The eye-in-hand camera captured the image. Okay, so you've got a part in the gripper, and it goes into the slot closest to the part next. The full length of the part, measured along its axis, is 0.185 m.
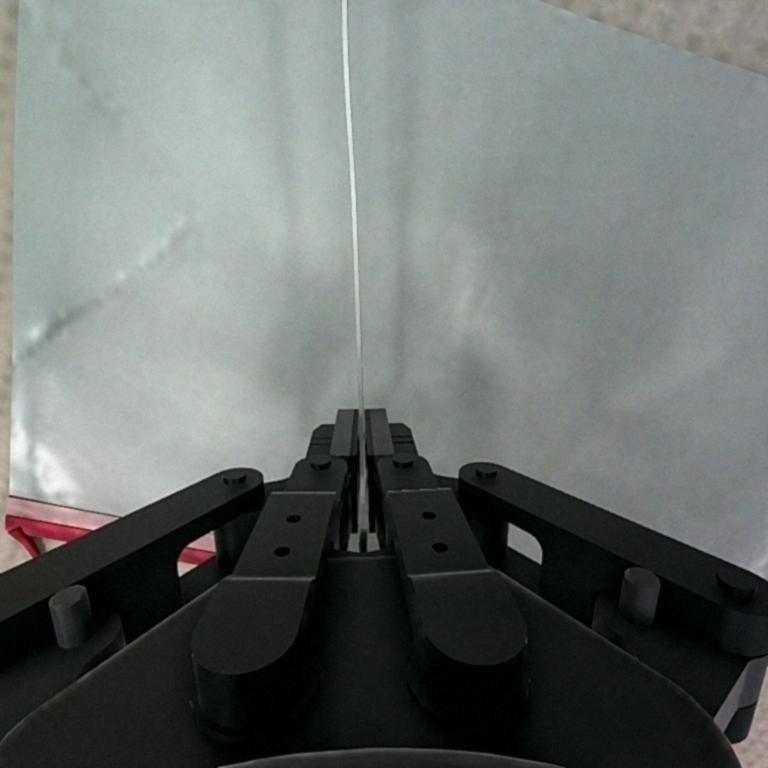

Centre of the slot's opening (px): [362, 543]
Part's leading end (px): [363, 501]
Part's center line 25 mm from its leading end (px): [361, 433]
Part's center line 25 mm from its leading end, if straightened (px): [362, 433]
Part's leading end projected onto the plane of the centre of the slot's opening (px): [363, 548]
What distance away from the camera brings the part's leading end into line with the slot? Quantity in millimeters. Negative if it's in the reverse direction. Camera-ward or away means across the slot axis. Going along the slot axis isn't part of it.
2.6
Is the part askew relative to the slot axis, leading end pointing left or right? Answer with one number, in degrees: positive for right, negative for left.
1.2
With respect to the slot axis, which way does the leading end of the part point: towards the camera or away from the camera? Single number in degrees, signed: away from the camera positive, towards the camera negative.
0.4
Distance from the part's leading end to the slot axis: 2.6 mm
